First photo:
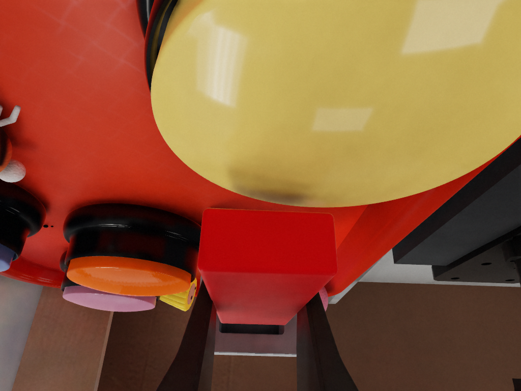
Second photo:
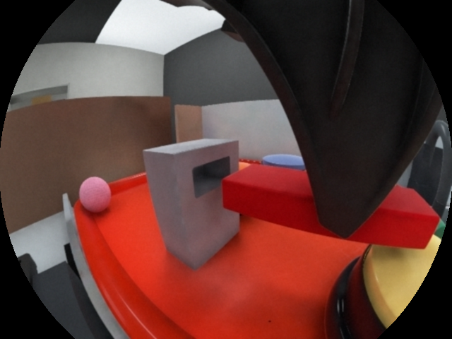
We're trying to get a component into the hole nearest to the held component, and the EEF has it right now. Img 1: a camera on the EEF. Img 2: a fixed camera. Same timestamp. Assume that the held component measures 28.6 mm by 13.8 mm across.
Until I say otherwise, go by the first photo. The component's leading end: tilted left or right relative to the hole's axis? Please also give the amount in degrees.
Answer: 0.6° right
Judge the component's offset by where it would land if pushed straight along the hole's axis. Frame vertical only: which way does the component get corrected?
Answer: Toward the bottom
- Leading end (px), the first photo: (253, 307)
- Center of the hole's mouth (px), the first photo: (252, 316)
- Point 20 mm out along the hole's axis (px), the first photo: (254, 309)
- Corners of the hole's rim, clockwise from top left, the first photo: (221, 298), (284, 300), (284, 334), (218, 332)
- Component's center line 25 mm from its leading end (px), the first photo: (256, 297)
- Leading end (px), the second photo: (238, 183)
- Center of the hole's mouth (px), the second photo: (214, 175)
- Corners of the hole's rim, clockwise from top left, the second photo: (191, 168), (229, 155), (230, 180), (195, 199)
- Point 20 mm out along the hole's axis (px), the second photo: (247, 182)
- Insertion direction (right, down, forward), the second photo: [-0.81, -0.14, 0.57]
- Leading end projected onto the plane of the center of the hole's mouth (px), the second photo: (214, 178)
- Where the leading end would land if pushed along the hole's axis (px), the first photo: (252, 312)
